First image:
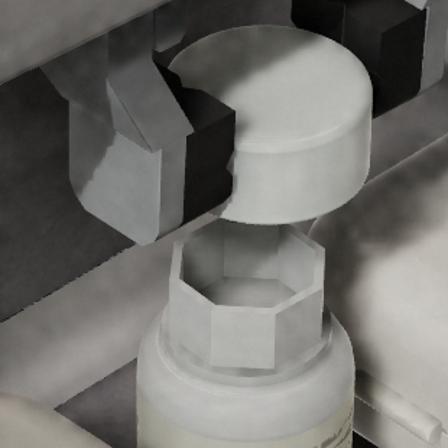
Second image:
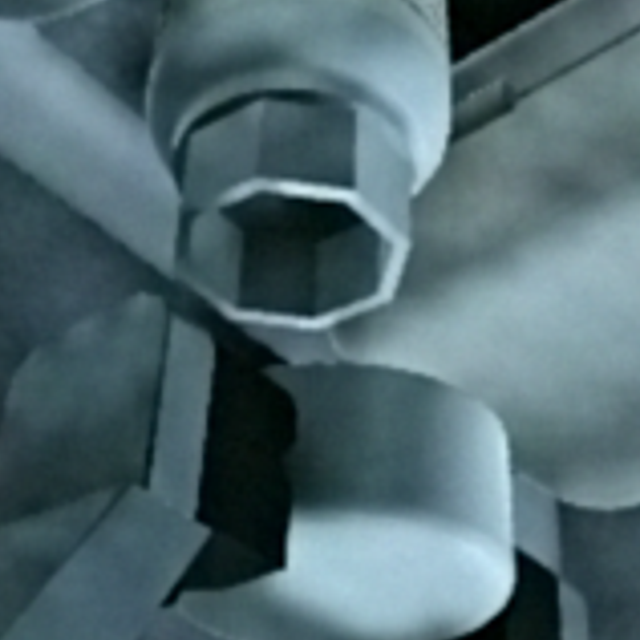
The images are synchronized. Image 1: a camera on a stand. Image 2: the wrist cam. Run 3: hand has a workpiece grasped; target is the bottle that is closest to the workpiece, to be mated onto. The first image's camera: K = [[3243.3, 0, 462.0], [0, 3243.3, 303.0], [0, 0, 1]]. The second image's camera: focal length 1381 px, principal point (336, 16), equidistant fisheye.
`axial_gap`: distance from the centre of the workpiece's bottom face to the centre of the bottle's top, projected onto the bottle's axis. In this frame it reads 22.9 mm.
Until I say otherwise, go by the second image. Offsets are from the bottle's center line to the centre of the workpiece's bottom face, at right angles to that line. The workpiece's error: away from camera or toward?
Toward the camera.
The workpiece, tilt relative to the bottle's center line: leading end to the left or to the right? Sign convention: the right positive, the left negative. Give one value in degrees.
0
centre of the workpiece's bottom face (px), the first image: (266, 162)
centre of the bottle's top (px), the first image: (248, 264)
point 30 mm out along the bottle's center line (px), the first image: (251, 100)
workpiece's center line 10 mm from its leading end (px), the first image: (267, 105)
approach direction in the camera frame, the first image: [-0.06, 0.77, 0.63]
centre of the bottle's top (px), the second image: (288, 258)
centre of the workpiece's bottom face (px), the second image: (337, 450)
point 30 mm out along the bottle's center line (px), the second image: (272, 528)
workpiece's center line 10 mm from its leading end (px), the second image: (334, 551)
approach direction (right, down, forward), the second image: [0.02, -0.67, 0.75]
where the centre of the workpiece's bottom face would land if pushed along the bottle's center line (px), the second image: (343, 248)
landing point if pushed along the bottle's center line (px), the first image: (263, 286)
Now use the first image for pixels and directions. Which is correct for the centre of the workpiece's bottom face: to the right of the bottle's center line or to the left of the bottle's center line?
right
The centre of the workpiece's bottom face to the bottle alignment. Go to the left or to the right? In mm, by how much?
2.4 mm left
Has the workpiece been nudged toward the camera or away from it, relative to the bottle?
Toward it
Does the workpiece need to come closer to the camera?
No.
